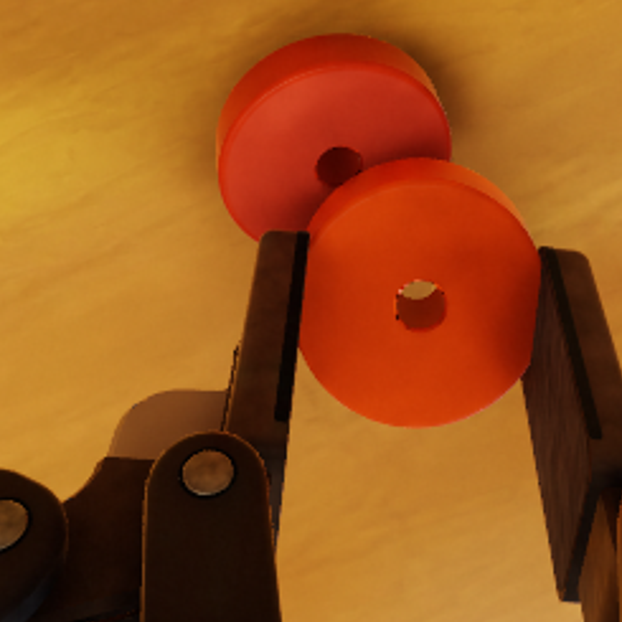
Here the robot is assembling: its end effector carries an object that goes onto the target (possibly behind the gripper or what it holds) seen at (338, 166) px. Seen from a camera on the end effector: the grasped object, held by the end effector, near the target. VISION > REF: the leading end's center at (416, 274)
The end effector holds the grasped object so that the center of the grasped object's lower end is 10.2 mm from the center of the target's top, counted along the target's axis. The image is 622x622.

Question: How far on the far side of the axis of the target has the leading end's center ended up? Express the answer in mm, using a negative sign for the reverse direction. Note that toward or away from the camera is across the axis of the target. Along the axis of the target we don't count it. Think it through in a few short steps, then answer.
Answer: Leading end at (416, 274), target at (338, 166)
Gap along the axis ≈ 10.2 mm
Pushed straight on, it lands at (402, 229)
Its miss has a component of 78.9 px to the far side
Scale that way ≈ 5.09 px/mm
Offset = 78.9 / 5.09 = 15.5 mm
Answer: +15.5

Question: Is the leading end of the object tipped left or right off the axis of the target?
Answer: right

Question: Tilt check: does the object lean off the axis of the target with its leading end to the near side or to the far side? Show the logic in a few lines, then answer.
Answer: If it were straight, the object would be seen about 45° from end-on
It's seen about 25° from end-on
Its back end leans 45 - 25 = 20° to the near side, so its leading end points to the far side
Answer: far side

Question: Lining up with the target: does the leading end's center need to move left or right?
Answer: left

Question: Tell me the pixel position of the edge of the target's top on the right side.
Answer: (452, 130)

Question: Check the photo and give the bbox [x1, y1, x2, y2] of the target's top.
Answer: [218, 62, 453, 262]

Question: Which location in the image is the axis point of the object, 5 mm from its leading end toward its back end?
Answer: (418, 290)

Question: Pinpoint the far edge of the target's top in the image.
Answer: (364, 256)

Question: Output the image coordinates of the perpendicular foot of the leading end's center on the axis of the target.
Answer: (349, 210)
